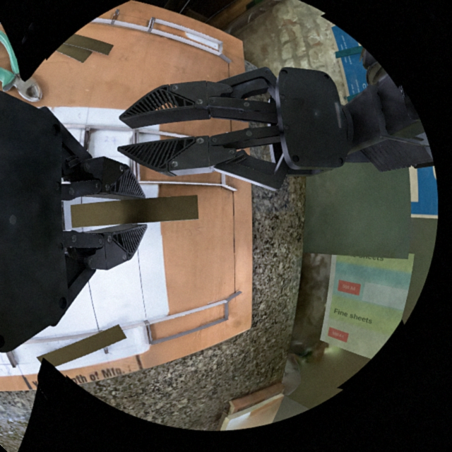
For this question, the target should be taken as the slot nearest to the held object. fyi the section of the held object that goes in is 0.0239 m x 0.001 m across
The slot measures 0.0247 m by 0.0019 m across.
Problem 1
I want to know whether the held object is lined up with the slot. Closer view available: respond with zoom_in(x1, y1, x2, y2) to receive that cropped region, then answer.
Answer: zoom_in(50, 160, 170, 280)
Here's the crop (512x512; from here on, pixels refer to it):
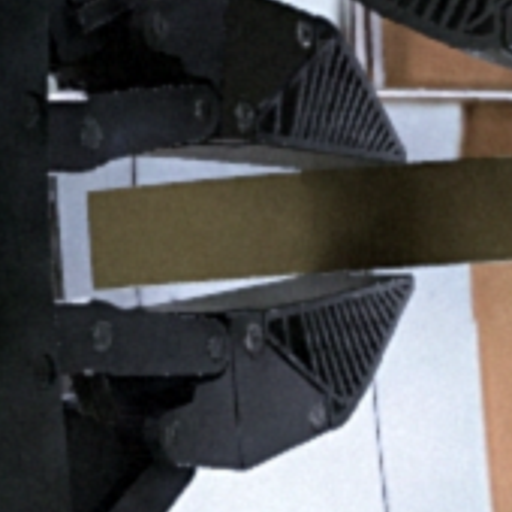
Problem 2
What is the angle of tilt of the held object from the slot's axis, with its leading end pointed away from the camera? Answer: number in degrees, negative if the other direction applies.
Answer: 1.4
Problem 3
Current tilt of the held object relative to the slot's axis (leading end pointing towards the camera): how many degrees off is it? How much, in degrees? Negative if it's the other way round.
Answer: -1.4
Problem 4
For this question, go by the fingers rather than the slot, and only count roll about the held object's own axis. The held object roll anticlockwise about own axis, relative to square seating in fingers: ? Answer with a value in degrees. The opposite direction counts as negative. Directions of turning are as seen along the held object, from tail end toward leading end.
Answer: 0.0
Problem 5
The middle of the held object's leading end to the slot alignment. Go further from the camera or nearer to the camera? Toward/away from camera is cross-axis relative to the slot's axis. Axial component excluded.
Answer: nearer
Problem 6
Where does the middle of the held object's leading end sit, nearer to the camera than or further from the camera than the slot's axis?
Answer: further
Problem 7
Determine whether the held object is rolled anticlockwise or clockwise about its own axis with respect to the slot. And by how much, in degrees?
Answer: clockwise, 0.3°
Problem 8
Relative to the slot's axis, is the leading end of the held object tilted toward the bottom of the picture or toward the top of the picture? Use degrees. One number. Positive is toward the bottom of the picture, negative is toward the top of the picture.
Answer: 0.0
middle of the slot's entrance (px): [55, 253]
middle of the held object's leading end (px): [89, 241]
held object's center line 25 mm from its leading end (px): [178, 233]
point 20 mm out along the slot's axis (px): [125, 247]
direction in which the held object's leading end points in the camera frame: [-0.98, 0.07, -0.21]
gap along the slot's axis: 7 mm
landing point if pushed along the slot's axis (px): [65, 243]
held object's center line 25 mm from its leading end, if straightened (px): [179, 233]
